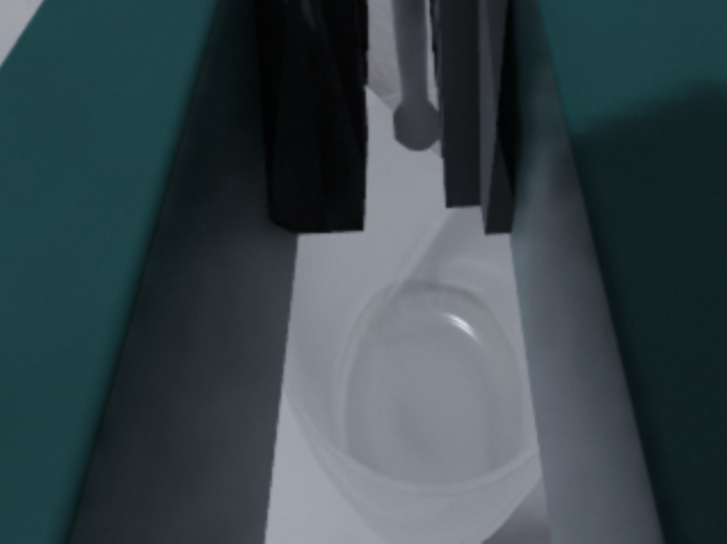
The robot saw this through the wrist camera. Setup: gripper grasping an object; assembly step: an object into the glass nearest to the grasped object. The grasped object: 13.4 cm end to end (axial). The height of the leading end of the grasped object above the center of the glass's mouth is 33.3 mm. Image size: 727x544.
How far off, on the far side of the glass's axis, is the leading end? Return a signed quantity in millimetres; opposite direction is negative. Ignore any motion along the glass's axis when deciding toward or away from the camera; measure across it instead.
+5.5
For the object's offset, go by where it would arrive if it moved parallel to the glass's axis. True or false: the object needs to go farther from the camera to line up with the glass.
False
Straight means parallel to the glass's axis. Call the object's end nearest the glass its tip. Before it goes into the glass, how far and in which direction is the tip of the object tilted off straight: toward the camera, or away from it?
2° away from the camera
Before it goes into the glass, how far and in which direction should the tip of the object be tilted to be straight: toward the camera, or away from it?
2° toward the camera
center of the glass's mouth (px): (428, 256)
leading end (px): (418, 148)
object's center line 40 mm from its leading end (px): (410, 33)
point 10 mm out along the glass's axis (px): (427, 235)
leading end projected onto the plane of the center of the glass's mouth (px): (422, 225)
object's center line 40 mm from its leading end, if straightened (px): (411, 25)
